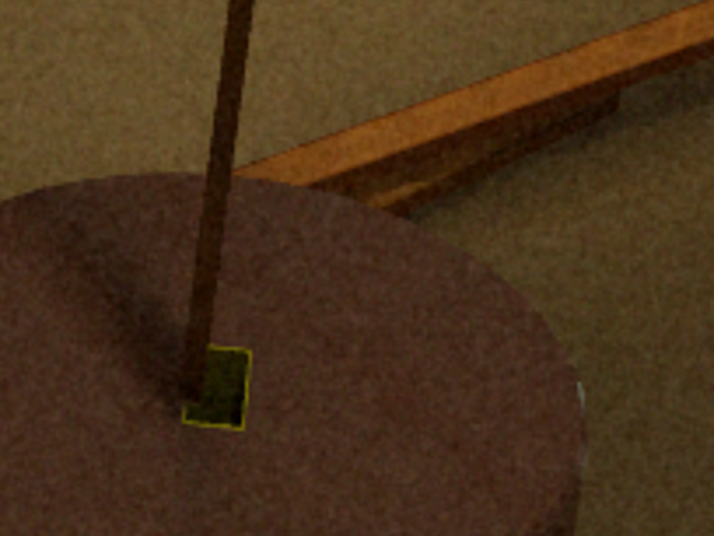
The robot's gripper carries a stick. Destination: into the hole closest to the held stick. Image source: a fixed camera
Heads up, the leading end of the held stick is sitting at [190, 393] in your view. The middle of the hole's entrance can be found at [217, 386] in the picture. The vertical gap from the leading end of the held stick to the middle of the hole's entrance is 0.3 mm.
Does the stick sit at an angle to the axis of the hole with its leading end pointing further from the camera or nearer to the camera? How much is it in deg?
2° nearer

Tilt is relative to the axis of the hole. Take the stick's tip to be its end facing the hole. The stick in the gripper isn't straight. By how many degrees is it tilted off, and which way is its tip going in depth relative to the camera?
2°, tip toward the camera

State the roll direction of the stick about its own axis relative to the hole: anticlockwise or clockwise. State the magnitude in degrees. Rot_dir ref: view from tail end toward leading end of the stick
1° clockwise

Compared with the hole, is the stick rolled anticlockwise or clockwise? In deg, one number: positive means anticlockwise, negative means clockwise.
-1

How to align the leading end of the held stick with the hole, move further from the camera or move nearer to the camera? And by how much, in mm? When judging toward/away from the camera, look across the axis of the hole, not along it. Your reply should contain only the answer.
1 mm further

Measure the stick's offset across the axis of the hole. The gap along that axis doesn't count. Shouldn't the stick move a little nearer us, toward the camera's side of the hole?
No

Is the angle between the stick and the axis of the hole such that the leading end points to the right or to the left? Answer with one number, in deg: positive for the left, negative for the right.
+1
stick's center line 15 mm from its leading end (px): [220, 163]
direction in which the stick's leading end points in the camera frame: [-0.10, 0.84, 0.53]
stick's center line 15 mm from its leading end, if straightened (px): [214, 168]
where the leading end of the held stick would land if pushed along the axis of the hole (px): [190, 397]
